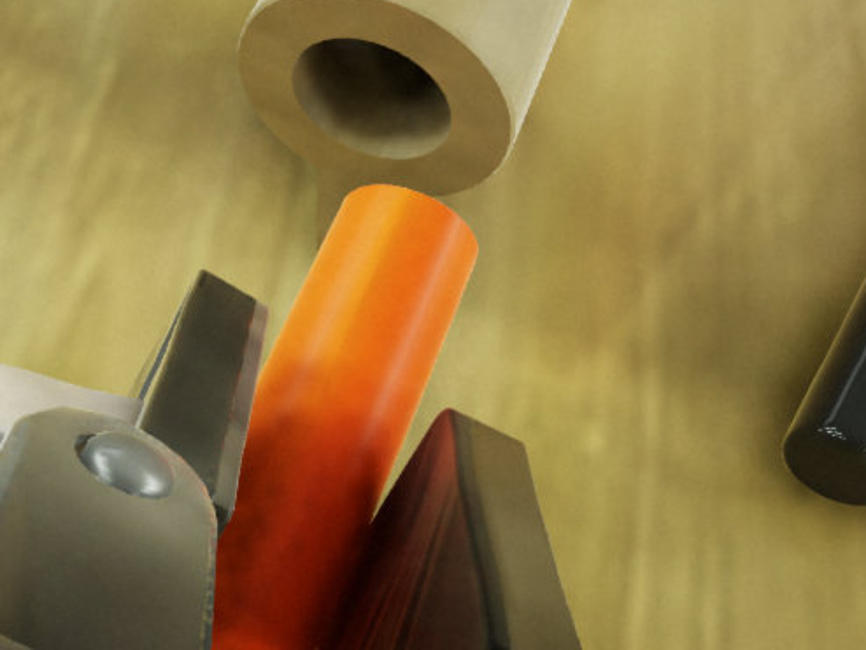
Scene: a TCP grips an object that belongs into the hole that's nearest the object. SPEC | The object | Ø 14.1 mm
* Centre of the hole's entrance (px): [369, 100]
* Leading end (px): [409, 228]
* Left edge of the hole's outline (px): [293, 66]
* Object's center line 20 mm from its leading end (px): [333, 402]
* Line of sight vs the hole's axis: 51 degrees
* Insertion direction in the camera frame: [0.41, -0.74, 0.54]
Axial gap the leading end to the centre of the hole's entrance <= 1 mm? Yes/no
No
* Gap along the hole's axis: 10.8 mm
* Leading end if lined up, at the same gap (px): [331, 178]
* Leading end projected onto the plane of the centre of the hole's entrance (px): [444, 149]
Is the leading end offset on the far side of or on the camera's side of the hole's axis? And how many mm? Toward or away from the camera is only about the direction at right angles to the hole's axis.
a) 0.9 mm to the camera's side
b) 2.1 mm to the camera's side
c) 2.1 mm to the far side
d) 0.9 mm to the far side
c
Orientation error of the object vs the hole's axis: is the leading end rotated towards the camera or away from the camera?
Towards
